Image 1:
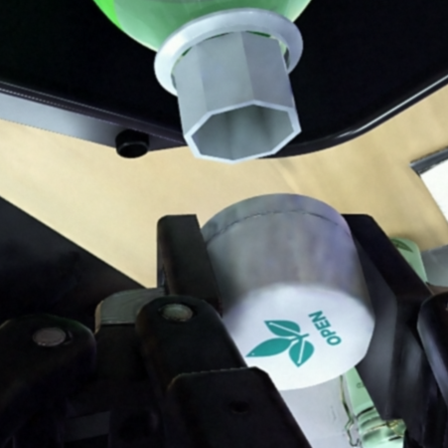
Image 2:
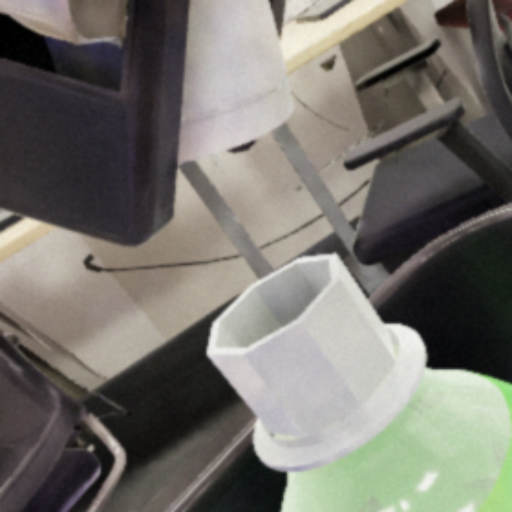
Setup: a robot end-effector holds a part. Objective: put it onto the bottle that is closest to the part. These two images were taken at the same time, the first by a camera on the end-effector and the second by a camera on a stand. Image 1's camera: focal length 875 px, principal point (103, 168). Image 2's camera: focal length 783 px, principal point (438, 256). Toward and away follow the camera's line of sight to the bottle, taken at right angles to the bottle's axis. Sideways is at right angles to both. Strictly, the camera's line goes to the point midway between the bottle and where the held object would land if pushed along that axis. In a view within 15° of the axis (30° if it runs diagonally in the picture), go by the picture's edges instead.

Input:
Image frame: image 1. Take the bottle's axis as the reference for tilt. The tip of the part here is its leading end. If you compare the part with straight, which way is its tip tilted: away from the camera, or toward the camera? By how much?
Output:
Away from the camera, 19 degrees
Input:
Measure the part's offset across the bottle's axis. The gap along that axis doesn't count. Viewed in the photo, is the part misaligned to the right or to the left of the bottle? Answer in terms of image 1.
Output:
Right
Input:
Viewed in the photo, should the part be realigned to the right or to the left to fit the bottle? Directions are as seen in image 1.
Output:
Left
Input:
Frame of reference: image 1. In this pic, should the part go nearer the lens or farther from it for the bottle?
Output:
Farther
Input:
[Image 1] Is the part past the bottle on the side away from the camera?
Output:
No
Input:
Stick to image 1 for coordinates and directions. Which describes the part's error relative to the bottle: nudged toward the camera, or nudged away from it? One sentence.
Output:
It's nudged toward the camera.
